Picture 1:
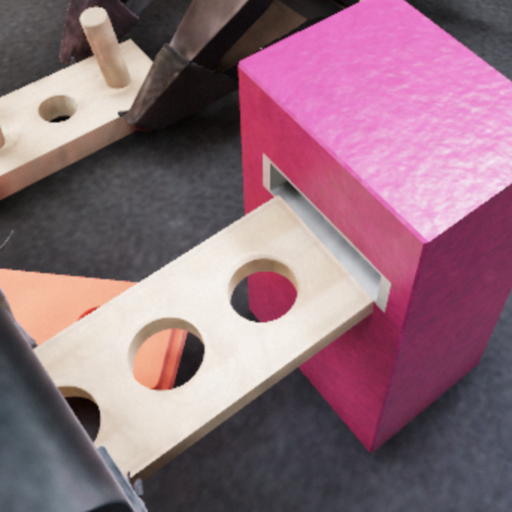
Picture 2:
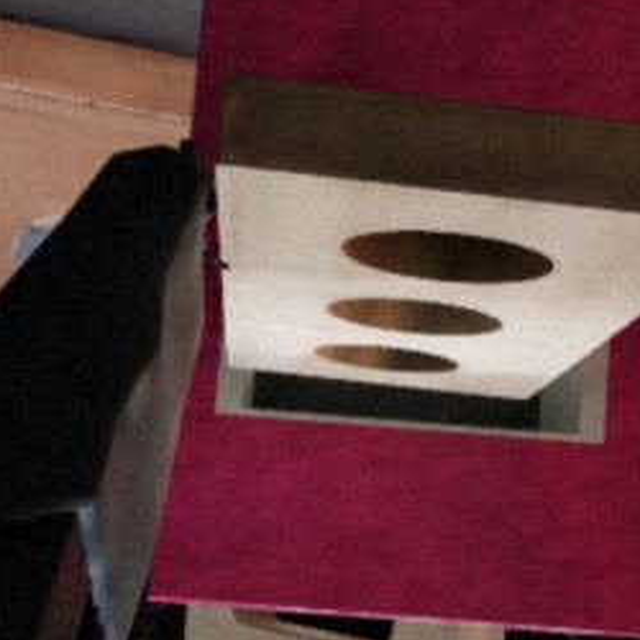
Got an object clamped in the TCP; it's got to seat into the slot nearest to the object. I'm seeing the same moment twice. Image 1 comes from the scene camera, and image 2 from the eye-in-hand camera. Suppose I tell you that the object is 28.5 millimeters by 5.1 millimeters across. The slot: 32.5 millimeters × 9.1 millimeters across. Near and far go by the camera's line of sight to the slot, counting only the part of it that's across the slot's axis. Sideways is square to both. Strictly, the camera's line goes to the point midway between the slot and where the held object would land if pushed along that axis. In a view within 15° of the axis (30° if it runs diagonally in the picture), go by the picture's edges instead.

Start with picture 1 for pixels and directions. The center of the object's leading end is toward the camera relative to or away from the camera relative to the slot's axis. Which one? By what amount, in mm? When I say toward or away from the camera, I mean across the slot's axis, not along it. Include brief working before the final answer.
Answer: Leading end at (325, 251), slot at (321, 230)
Gap along the axis ≈ 1.9 mm
Pushed straight in, it lands at (333, 245)
Its miss has a component of 0.9 px toward the camera
Scale that way ≈ 2.08 px/mm
Offset = 0.9 / 2.08 = 0.4 mm
=> Toward, 0.4 mm
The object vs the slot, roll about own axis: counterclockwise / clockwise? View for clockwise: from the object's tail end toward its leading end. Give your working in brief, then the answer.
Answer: Across its leading end, its midline runs from (280, 200) to (373, 306)
Matched to the slot, that would run from (280, 201) to (373, 305)
So it's rolled about 2° clockwise
=> Clockwise
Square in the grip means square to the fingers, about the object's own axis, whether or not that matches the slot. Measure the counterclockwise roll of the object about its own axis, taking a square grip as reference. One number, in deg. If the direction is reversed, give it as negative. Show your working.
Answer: Across its leading end, its midline runs from (280, 200) to (373, 306)
Square in the fingers, that would run from (280, 201) to (373, 305)
So it's rolled about 2° clockwise
=> -2
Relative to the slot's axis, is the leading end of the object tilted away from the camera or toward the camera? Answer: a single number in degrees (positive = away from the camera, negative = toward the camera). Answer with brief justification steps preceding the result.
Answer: If it were straight, the object would be seen about 68° from end-on
It's seen about 73° from end-on
Its tail end leans 73 - 68 = 5° away from the camera, so its leading end points toward the camera
=> -5
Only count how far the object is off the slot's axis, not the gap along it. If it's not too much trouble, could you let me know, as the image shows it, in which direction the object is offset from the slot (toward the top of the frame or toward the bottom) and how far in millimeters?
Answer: Toward the bottom of the frame, 3.7 mm
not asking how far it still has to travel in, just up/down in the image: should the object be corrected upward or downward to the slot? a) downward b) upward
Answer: b
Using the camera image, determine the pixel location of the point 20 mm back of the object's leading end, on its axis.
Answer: (236, 311)
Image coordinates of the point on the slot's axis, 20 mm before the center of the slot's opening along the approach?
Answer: (235, 286)
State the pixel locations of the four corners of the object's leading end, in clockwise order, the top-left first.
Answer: (280, 193), (374, 300), (372, 312), (281, 207)
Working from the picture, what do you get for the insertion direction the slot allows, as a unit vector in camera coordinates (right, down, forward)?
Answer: [0.77, -0.46, 0.44]
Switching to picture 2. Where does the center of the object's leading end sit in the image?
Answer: (379, 357)
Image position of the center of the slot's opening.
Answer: (413, 374)
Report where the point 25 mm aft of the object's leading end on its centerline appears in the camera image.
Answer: (406, 307)
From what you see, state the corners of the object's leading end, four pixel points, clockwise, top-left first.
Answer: (233, 313), (529, 347), (525, 400), (227, 366)
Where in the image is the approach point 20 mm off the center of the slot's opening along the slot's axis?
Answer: (430, 359)
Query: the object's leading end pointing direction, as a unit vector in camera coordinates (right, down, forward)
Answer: [-0.07, 0.22, 0.97]
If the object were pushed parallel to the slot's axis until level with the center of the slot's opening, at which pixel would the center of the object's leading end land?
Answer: (378, 358)
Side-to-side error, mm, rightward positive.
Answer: -3.4 mm
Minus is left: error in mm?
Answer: -3.4 mm
